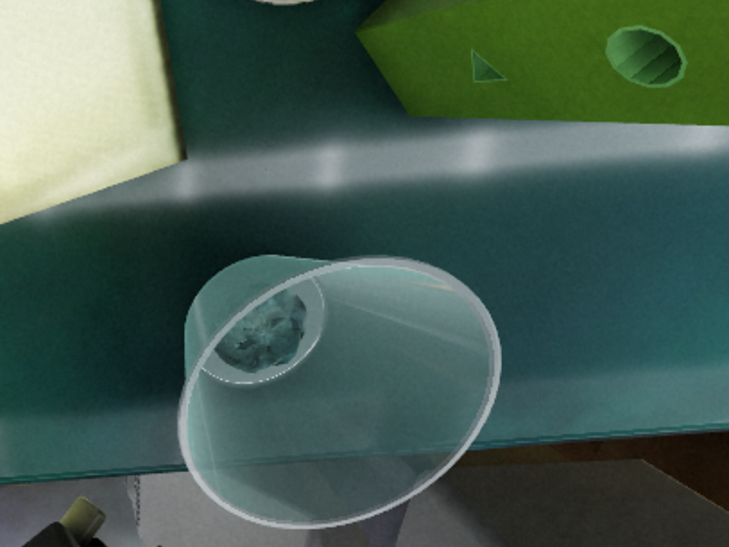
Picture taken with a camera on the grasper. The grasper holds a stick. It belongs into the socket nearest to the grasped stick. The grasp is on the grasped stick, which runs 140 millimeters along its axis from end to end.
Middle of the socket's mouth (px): [644, 57]
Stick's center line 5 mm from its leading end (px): [81, 522]
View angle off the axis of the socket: 59.6°
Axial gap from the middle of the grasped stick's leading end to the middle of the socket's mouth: 123.6 mm
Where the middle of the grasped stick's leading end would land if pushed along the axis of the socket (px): [652, 64]
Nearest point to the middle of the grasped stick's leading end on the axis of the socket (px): [89, 500]

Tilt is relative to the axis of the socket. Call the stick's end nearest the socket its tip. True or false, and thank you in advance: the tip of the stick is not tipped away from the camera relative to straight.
False

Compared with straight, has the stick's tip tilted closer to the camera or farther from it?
Farther from the camera.
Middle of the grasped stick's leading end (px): [94, 505]
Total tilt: 30.9°
